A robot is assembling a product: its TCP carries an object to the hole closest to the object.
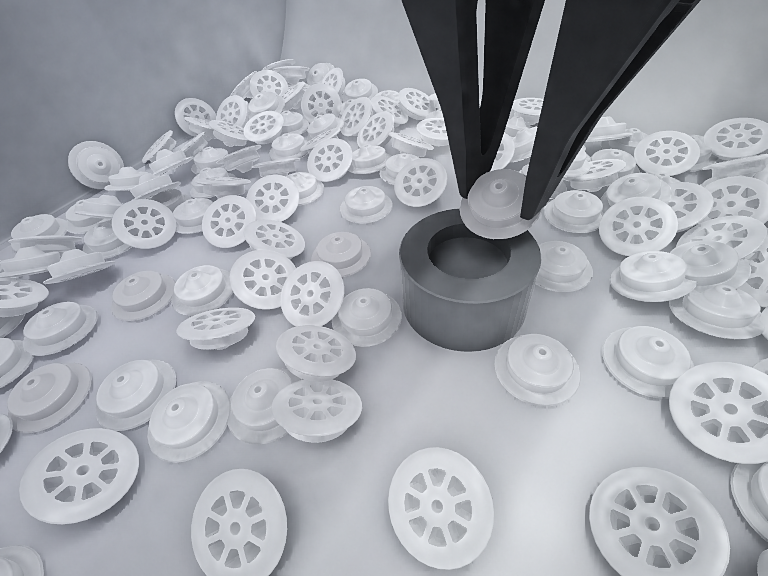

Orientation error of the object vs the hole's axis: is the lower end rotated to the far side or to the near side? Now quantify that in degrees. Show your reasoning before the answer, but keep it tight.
If it were straight, the object would be seen about 54° from end-on
It's seen about 34° from end-on
Its upper end leans 54 - 34 = 20° to the near side, so its lower end points to the far side
Answer: 20 deg to the far side
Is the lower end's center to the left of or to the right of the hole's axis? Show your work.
Lower end at (500, 205), hole at (468, 249)
Gap along the axis ≈ 10.8 mm
Pushed straight in, it lands at (496, 229)
Its miss has a component of 25.4 px right
Scale that way ≈ 2.79 px/mm
Offset = 25.4 / 2.79 = 9.1 mm
Answer: right
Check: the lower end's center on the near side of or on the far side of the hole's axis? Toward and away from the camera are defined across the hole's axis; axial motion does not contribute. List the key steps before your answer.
Lower end at (500, 205), hole at (468, 249)
Gap along the axis ≈ 10.8 mm
Pushed straight in, it lands at (496, 229)
Its miss has a component of 22.3 px to the far side
Scale that way ≈ 1.78 px/mm
Offset = 22.3 / 1.78 = 12.5 mm
Answer: far side
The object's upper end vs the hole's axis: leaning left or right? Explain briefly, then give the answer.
Lower end at (500, 205)
10 mm back along its center line: (499, 188)
If it were straight, that would be at (504, 181)
The difference has a component of 4.4 px left
At about 3.08 px/mm, that's 4.4 / 3.08 = 1.4 mm
Its upper end leans asin(1.4 / 10) = 8° that way, so its lower end points right
Answer: left
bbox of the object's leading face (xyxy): [460, 173, 543, 240]
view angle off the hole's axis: 48 deg
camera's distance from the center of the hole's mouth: 14.7 cm
